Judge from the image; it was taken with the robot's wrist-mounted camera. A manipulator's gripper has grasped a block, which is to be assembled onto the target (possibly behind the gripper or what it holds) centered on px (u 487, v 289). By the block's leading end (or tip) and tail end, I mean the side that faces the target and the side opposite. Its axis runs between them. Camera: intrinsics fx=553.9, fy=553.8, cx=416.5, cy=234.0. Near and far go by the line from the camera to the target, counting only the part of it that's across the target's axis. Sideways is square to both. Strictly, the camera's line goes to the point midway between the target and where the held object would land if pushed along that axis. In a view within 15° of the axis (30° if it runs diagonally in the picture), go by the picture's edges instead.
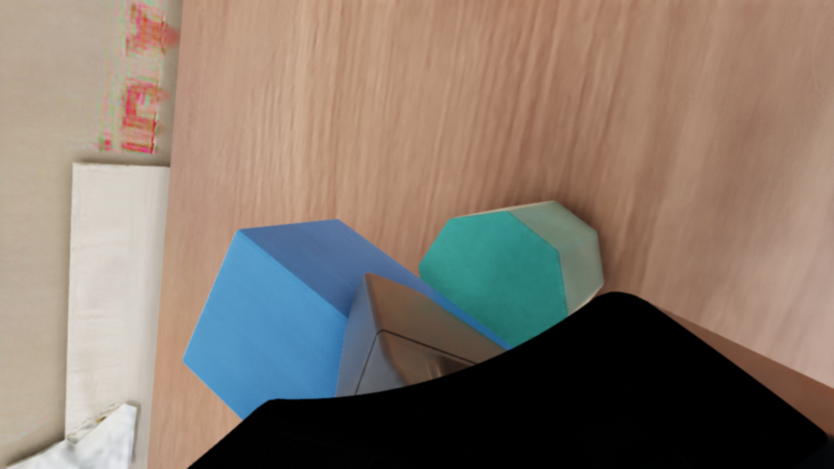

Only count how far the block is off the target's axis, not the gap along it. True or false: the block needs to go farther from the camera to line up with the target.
False
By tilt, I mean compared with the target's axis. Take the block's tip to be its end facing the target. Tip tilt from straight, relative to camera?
3° away from the camera.
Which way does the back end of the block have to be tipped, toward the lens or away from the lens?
Away from the lens
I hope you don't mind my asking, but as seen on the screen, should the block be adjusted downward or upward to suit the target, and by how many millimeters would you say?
Upward, 5 mm
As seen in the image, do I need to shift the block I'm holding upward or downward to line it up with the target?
upward
